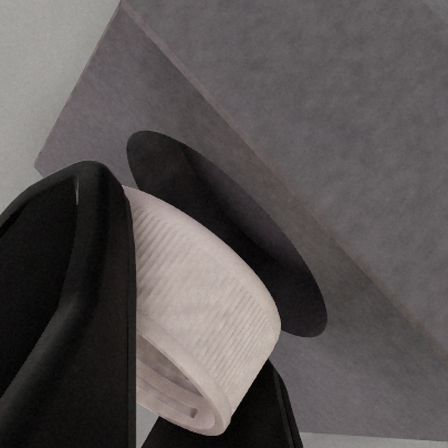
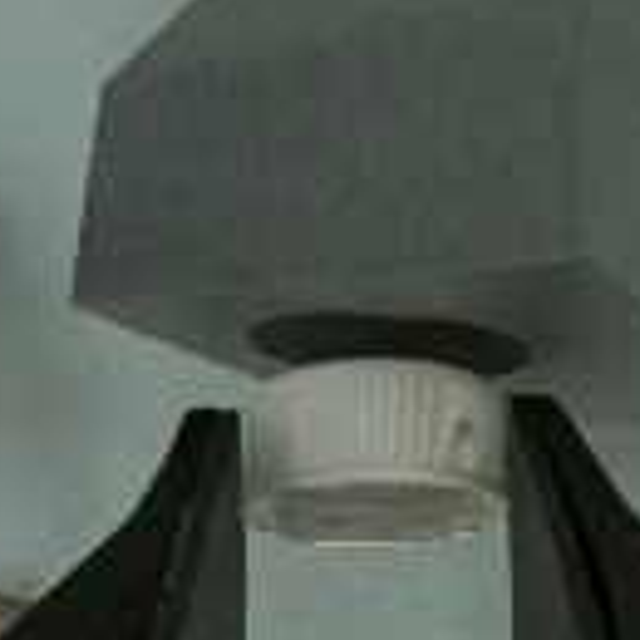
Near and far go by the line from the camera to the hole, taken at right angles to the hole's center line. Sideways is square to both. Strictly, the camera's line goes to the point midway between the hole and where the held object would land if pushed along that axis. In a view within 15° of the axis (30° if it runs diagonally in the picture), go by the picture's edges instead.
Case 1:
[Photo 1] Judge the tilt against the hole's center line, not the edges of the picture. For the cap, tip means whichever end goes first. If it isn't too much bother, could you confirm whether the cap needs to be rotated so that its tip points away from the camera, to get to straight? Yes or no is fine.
No
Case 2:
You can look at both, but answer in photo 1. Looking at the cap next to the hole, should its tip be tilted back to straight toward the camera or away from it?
Its tip should be tilted back toward the camera.
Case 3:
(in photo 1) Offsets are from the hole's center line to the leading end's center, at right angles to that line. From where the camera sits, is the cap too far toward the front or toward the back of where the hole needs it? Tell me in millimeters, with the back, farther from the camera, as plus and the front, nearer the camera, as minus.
-1.1 mm
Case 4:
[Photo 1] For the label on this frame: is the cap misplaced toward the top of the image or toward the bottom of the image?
Top
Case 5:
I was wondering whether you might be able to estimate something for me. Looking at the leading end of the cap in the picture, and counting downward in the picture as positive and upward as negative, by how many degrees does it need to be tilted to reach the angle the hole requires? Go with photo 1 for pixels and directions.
+9°
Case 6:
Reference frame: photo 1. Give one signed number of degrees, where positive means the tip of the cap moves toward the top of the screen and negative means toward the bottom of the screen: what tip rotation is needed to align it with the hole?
-9
